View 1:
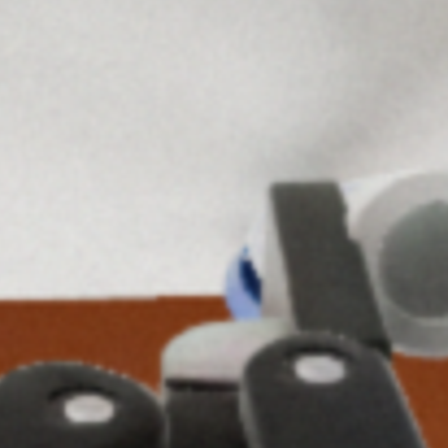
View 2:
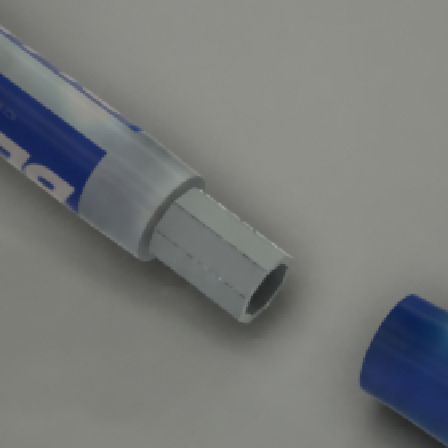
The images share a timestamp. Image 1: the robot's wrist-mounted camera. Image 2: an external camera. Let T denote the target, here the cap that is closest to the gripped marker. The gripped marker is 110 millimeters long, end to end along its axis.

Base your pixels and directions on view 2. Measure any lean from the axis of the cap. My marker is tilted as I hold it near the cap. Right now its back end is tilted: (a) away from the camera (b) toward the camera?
b
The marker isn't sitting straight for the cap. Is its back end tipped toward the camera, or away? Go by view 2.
Toward
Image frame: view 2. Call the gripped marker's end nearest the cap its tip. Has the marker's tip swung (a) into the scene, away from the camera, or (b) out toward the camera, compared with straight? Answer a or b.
a
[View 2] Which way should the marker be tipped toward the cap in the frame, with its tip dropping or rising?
rising
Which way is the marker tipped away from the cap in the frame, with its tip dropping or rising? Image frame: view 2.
dropping
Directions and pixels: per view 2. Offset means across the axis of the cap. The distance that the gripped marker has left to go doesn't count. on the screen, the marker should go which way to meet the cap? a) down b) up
b
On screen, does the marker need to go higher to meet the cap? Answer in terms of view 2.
Yes
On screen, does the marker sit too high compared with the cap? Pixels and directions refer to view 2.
No
